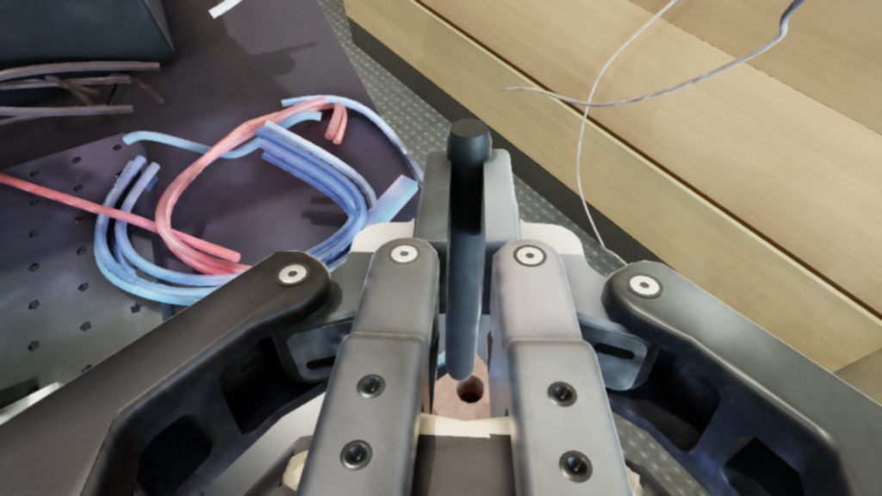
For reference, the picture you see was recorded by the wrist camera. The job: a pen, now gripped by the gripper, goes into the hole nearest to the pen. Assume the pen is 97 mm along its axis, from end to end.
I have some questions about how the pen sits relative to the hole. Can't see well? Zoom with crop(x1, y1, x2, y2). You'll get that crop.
crop(380, 270, 520, 410)
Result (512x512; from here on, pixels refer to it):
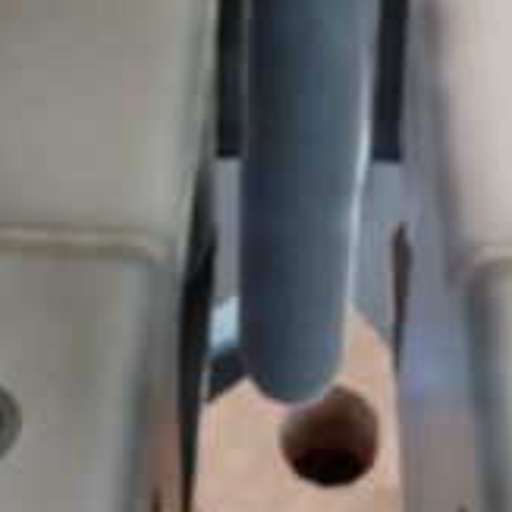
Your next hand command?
Tilt the pen's top 15.6° toward the viewer, pivoting on its leading end. Move the pen 4.2 mm to the right and 2.1 mm away from the viewer. Then push it straight in.
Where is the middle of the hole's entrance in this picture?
(330,435)
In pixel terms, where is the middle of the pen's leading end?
(291,366)
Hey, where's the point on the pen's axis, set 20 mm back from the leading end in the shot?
(296,241)
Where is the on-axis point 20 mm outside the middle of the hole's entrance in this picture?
(332,379)
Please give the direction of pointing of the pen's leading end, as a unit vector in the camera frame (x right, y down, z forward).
[0.00, 0.74, 0.68]
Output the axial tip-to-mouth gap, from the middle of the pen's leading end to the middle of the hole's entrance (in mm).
30.2
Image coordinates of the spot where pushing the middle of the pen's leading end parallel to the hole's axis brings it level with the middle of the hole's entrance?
(292,452)
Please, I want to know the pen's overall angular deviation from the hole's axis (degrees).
15.7
